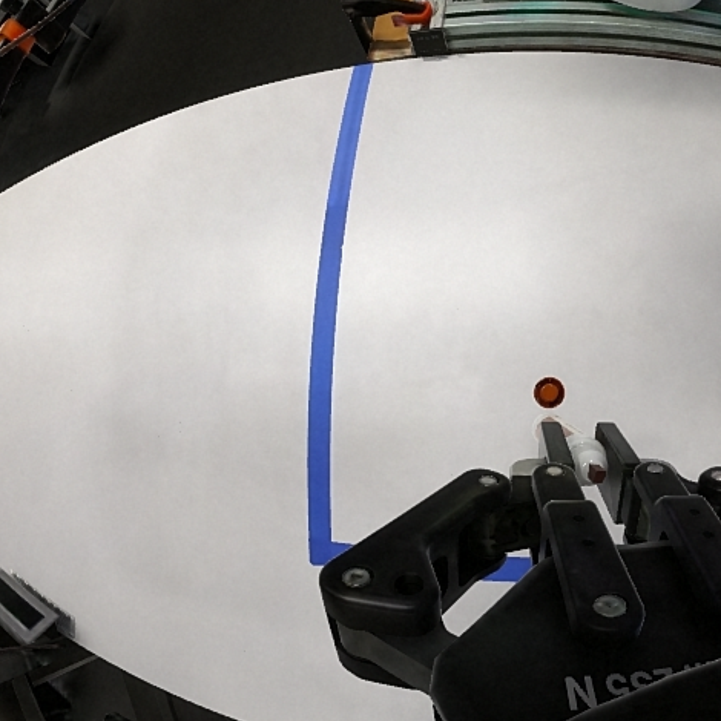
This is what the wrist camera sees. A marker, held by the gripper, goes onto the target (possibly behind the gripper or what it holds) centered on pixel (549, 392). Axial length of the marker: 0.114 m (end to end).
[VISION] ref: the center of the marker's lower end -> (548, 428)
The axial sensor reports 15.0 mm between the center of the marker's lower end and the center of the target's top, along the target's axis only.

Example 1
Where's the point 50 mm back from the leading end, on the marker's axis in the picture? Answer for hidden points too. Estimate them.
(563, 443)
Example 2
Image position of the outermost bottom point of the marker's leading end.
(547, 445)
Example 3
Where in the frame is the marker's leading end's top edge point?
(548, 412)
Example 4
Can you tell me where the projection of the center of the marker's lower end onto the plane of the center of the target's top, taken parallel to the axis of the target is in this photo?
(547, 427)
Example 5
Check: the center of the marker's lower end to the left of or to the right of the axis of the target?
left
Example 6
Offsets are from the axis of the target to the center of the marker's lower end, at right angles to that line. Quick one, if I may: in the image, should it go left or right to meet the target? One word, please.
right
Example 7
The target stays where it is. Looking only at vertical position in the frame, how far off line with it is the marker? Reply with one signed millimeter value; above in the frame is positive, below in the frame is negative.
-19.8 mm
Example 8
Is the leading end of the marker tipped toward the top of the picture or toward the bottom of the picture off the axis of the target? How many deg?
up, 5°
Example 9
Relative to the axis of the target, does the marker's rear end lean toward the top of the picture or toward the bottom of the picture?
down
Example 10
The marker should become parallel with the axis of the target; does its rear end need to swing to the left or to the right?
left
